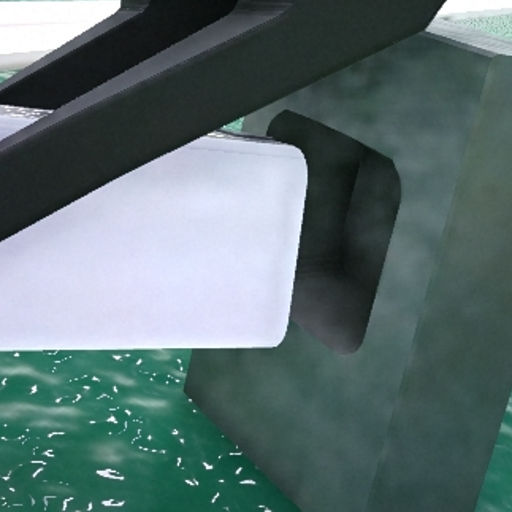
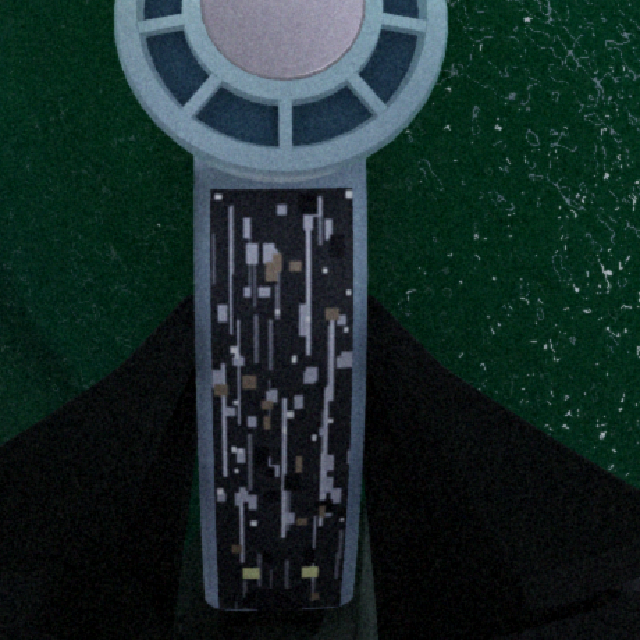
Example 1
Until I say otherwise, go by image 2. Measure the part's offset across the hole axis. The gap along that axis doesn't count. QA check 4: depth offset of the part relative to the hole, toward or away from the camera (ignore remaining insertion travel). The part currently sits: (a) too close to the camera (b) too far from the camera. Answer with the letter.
b
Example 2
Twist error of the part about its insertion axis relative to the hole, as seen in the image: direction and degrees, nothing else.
counterclockwise 11°
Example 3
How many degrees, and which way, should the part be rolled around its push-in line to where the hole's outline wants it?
11° clockwise.
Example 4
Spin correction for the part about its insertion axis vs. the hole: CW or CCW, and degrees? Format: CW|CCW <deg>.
CW 11
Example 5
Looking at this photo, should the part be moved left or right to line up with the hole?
It should be moved left.
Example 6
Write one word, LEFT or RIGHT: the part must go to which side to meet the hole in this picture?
LEFT
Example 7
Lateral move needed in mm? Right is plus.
-6.7 mm
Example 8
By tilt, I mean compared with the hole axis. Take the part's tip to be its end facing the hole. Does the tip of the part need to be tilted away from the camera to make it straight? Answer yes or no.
no
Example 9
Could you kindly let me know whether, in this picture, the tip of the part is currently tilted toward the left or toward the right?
The tip is tilted toward the left.
